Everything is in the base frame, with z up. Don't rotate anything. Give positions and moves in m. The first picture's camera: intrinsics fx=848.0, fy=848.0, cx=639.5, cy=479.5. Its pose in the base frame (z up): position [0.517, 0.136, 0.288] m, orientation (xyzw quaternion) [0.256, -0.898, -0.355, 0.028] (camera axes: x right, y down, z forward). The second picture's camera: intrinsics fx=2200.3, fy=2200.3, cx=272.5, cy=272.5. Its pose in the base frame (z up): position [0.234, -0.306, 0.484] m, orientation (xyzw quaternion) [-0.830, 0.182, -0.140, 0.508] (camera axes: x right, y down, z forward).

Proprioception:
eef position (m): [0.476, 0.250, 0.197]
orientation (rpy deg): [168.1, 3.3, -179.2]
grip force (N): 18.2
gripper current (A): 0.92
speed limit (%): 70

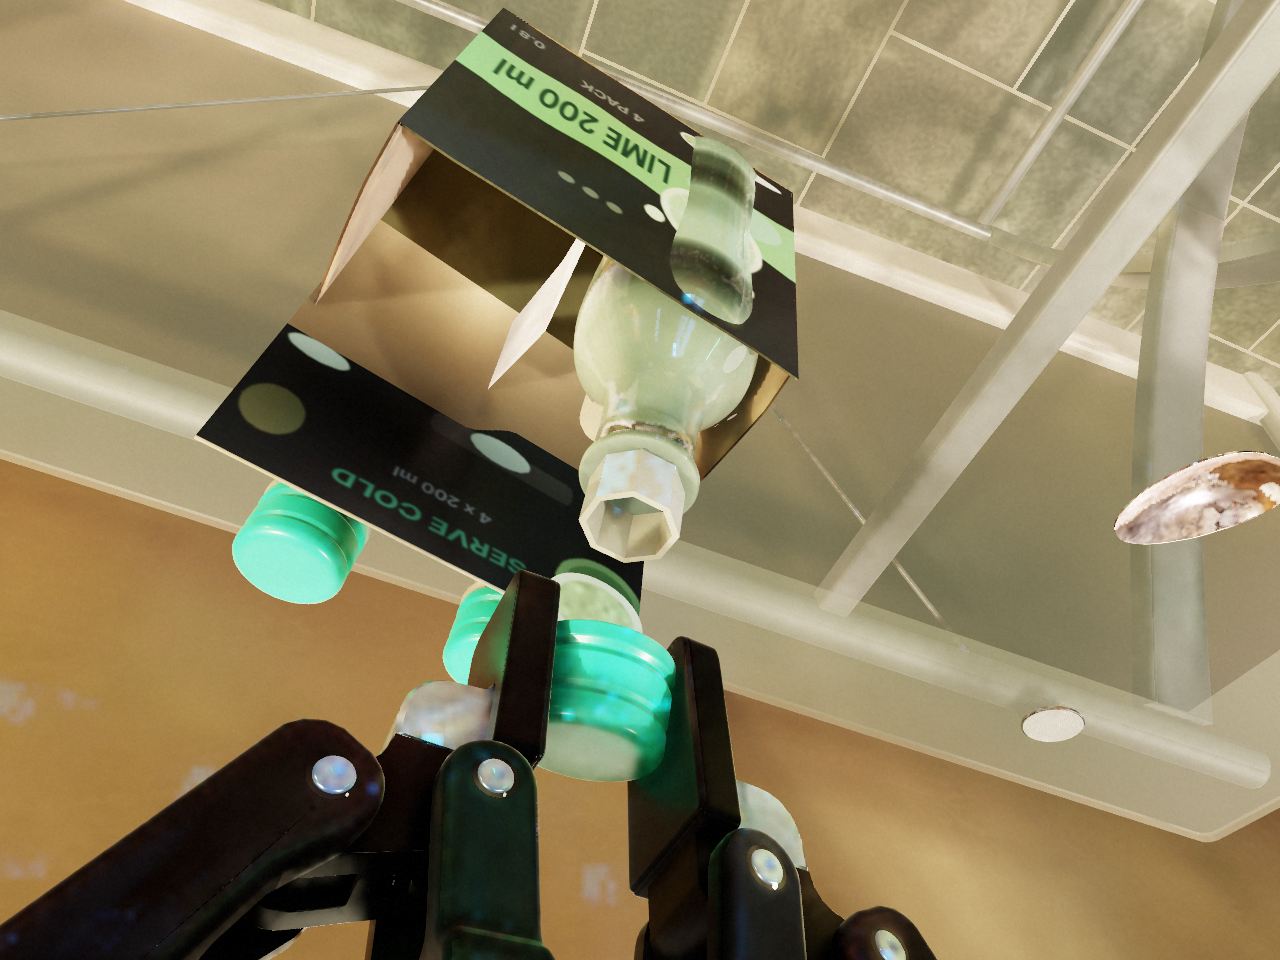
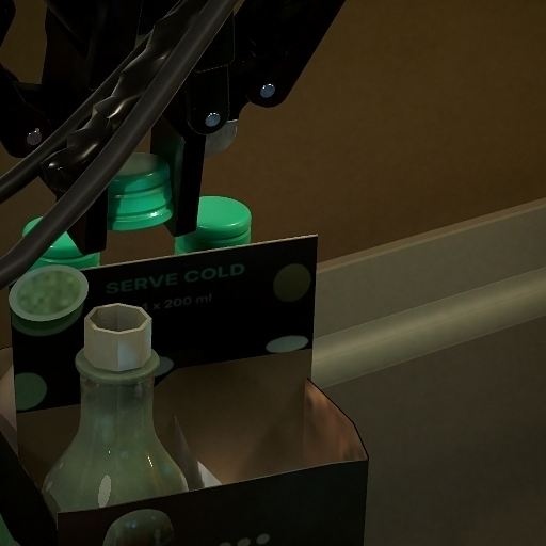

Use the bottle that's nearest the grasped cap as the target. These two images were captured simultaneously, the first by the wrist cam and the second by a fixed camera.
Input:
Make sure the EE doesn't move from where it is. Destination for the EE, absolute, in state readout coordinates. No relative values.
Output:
[0.476, 0.250, 0.197]

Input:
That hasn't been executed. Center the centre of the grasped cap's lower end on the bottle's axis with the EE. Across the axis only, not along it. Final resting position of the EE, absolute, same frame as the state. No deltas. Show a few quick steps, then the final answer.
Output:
Now at [0.476, 0.250, 0.197]
Move by [-0.002, 0.004, 0.000]
x: 0.476 - 0.002 = 0.474
y: 0.250 + 0.004 = 0.254
z: 0.197 + 0.000 = 0.197
=> [0.474, 0.254, 0.197]
